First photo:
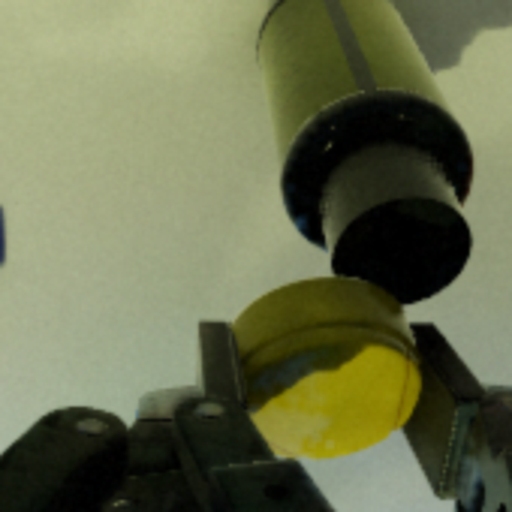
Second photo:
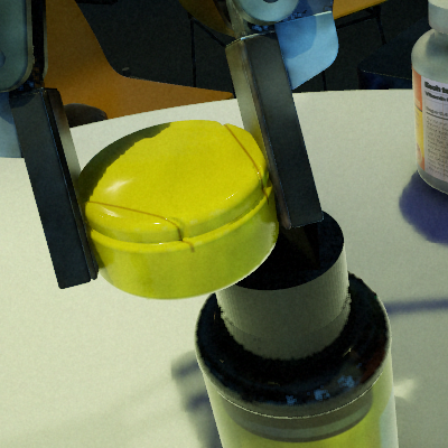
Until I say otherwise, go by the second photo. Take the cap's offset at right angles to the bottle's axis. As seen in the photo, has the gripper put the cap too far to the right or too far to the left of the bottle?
It has put it too far to the left.
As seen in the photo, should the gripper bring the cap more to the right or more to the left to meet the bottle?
It should bring it more to the right.
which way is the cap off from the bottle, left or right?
left
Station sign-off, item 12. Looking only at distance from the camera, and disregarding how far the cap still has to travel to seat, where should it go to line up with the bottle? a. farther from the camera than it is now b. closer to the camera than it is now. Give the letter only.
a
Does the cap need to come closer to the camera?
No.
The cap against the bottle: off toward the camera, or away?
toward the camera
